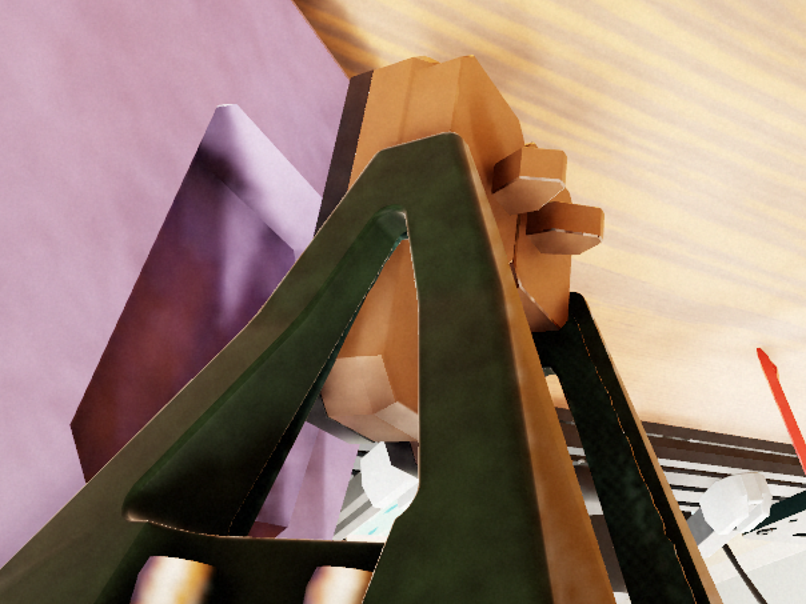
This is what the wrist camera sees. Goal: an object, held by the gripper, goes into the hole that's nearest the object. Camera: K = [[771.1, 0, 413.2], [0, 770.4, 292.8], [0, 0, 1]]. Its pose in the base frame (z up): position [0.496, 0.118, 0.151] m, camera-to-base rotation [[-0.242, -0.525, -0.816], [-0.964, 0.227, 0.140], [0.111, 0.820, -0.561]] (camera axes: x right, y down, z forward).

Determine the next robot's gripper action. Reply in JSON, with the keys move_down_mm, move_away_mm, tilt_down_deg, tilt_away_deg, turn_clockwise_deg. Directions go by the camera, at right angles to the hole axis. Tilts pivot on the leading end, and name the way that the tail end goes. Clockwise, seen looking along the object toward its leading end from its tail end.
{"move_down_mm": 9.3, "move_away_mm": -13.3, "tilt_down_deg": 7, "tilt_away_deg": 2, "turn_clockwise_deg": 3}
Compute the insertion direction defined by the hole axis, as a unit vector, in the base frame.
[-0.21, 0.90, -0.38]
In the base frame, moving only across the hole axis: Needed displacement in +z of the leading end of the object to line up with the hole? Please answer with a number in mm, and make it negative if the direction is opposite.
13.2
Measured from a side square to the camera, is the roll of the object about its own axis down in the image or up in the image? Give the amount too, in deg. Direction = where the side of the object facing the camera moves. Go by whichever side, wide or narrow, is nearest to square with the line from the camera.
up, 32 degrees
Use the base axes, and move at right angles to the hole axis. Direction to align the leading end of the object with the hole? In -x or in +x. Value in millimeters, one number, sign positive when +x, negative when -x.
6.5
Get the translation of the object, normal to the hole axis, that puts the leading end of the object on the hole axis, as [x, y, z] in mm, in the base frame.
[6.5, 7.0, 13.2]
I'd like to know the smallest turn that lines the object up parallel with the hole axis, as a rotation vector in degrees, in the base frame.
[-5, -3, -4]
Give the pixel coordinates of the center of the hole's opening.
[251, 336]
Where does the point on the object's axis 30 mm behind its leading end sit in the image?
[557, 260]
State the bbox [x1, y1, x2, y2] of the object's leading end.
[272, 64, 479, 492]
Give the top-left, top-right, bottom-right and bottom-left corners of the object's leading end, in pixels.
[352, 64], [479, 209], [443, 492], [272, 405]
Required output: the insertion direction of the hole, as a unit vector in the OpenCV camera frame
[-0.86, 0.00, 0.51]
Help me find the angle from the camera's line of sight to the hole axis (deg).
48 degrees
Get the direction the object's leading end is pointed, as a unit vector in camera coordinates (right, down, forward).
[-0.84, 0.12, 0.53]
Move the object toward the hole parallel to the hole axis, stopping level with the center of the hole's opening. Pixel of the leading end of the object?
[299, 286]
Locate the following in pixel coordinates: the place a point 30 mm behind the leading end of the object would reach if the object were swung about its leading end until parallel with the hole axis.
[560, 283]
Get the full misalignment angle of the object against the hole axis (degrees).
7 degrees
